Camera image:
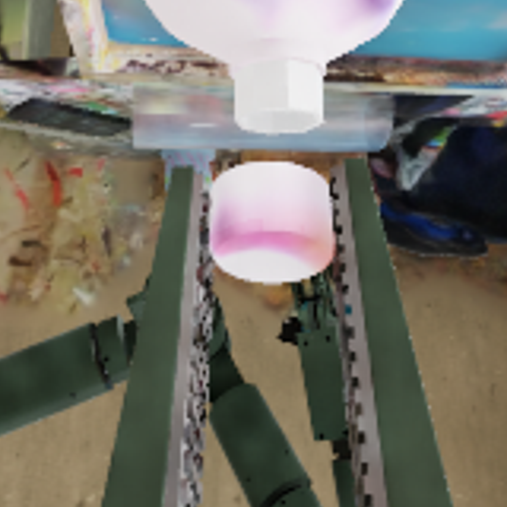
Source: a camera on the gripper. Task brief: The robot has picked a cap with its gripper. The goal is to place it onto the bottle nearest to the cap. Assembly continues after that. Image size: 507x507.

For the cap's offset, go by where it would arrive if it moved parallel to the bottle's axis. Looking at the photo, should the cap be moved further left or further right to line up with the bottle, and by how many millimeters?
Further right, 2.4 mm
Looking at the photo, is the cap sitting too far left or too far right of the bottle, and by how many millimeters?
Too far left, 2.4 mm
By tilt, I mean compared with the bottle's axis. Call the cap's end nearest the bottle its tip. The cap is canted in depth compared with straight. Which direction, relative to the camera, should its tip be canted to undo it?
Toward the camera
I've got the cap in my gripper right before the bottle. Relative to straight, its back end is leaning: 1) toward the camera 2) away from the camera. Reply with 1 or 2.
1
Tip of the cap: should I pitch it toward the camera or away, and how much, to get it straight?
Toward, 21°
